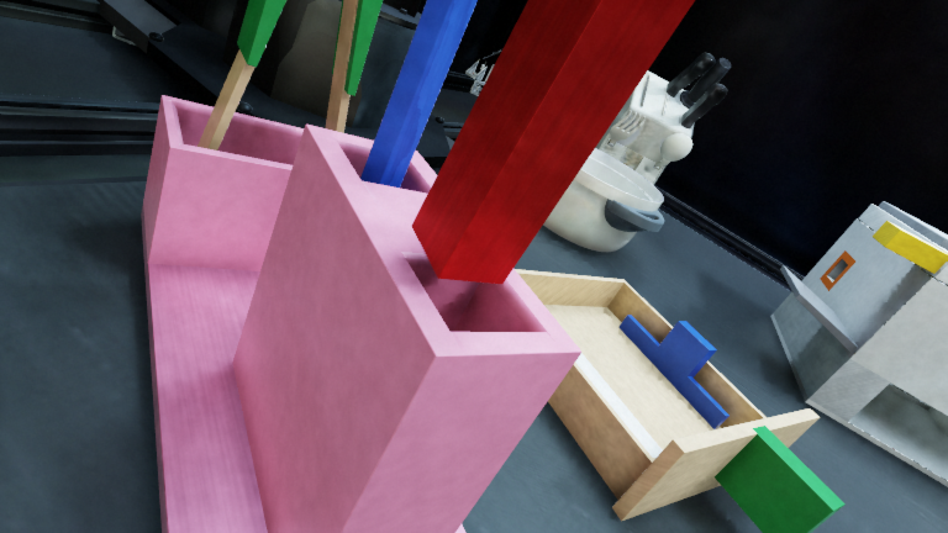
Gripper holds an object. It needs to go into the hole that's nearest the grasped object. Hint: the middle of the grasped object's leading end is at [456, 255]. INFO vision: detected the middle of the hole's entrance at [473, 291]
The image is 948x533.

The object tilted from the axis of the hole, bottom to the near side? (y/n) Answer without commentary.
No
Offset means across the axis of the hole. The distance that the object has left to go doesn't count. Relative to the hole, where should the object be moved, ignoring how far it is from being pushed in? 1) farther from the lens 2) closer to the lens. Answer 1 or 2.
2
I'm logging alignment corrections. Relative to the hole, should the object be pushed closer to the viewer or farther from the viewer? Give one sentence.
It should be pushed closer to the viewer.
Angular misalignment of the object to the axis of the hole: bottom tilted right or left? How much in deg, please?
Left, 4°
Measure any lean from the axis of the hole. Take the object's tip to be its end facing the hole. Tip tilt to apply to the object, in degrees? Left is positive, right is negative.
-4°
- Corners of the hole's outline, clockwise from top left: [404, 252], [491, 262], [544, 330], [451, 329]
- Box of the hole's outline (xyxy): [404, 252, 544, 330]
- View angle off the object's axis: 60°
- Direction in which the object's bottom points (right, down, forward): [-0.46, 0.73, 0.50]
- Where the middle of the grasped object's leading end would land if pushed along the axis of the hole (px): [447, 273]
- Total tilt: 6°
